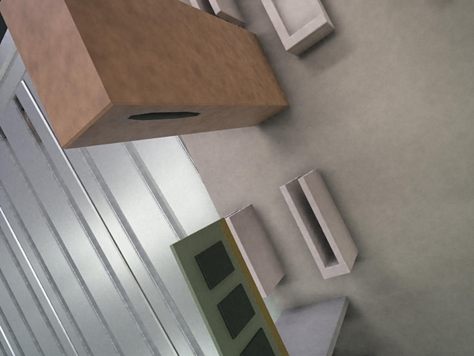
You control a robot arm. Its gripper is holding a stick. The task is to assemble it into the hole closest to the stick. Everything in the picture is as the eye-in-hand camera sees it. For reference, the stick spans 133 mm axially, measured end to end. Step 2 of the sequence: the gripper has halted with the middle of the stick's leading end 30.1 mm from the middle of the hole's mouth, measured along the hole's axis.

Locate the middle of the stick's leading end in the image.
x=199, y=229
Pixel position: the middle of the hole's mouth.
x=168, y=115
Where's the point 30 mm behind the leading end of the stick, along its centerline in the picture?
x=243, y=324
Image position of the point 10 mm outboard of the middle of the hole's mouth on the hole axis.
x=185, y=151
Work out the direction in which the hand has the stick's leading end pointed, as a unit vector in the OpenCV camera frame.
[-0.43, -0.90, 0.07]
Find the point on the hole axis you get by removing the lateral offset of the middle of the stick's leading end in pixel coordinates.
x=219, y=223
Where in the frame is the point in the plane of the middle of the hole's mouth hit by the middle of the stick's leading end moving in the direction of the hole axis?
x=156, y=138
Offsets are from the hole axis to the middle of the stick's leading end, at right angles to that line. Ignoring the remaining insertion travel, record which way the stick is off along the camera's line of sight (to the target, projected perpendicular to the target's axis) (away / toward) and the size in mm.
Away, 16 mm
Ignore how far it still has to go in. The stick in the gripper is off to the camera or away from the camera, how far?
Away from the camera, 16 mm.
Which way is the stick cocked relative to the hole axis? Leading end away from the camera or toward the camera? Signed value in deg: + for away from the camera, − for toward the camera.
1
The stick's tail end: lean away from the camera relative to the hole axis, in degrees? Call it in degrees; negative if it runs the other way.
-1
